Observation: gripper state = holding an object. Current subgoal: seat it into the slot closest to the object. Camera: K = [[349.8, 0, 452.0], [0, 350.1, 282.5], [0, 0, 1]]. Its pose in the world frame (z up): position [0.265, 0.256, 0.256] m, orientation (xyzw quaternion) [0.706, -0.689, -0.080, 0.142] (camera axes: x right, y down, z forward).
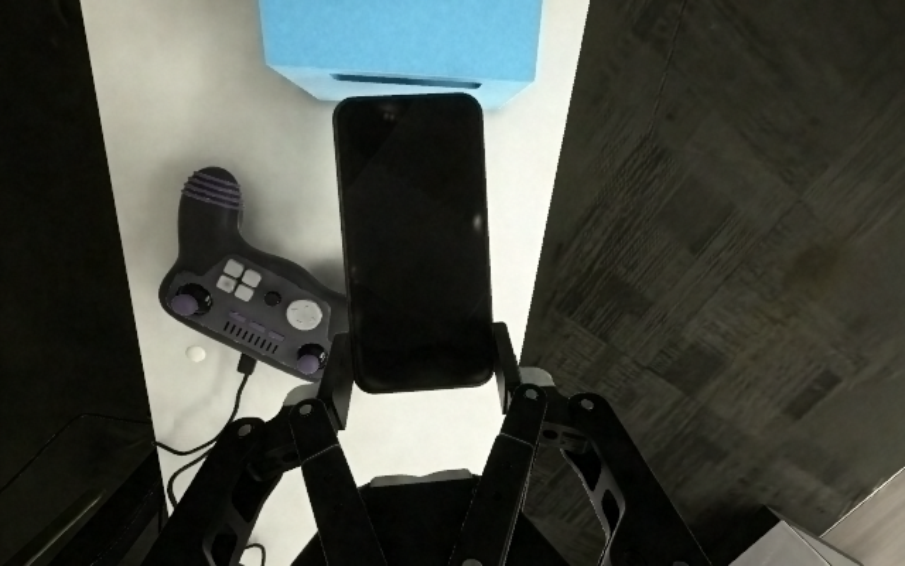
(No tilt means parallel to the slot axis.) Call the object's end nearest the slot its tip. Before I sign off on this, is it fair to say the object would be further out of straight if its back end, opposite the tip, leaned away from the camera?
No
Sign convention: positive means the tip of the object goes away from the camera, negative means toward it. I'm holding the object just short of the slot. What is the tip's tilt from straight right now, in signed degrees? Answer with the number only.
14
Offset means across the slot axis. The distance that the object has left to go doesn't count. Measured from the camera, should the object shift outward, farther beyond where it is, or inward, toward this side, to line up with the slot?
Outward
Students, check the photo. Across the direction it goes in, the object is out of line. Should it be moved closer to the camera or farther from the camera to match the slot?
Farther
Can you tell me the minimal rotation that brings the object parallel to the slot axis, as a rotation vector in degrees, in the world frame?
[0, -14, -4]
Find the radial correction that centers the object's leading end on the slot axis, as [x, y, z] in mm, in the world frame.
[0.0, 0.5, -12.0]
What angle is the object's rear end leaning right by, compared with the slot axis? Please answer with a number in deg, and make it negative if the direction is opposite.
4
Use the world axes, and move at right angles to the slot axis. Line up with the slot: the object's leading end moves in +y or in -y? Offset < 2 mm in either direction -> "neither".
neither
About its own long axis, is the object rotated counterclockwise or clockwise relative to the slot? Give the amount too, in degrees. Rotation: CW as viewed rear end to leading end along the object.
2° counterclockwise
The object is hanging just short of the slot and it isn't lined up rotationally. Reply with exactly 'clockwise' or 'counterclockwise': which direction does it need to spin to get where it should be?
clockwise
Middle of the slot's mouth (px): (407, 81)
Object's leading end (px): (407, 97)
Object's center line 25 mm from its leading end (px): (411, 154)
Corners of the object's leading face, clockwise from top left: (341, 95), (471, 90), (469, 100), (346, 105)
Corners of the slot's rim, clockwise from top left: (327, 73), (482, 83), (478, 89), (334, 80)
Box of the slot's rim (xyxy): [327, 73, 482, 89]
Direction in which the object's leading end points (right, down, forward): [-0.06, -1.00, -0.08]
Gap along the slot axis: 9.0 mm
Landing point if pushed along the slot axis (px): (407, 75)
